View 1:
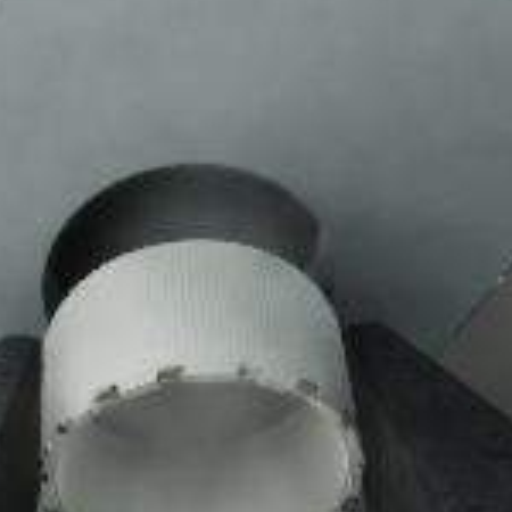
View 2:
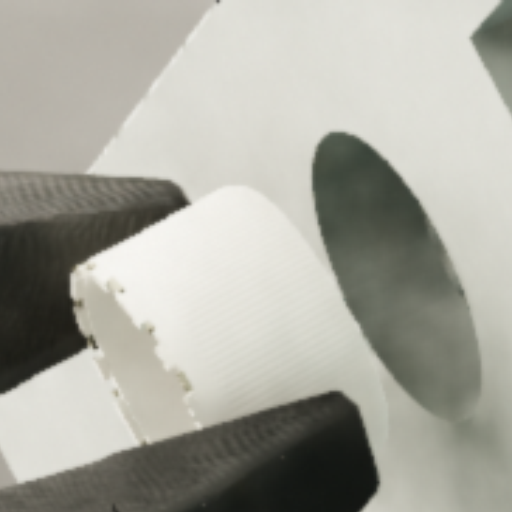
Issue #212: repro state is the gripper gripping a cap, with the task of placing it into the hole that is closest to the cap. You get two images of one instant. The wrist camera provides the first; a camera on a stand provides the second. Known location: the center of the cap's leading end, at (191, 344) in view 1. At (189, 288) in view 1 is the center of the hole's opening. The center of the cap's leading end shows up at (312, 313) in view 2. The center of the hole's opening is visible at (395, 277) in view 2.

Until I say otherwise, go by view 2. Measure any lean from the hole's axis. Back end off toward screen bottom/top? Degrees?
Toward screen bottom, 4°

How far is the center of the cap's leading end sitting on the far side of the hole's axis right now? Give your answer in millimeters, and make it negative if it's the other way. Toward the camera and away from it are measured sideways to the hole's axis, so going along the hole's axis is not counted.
0.4

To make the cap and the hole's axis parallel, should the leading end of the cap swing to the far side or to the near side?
far side

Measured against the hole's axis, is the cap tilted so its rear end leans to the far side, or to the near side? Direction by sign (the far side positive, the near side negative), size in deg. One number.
6
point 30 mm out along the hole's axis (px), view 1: (213, 483)
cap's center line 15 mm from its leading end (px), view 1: (201, 457)
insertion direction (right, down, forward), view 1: [-0.05, -0.56, 0.83]
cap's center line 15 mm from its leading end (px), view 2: (180, 388)
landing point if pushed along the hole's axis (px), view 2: (393, 275)
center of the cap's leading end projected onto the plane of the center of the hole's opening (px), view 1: (184, 289)
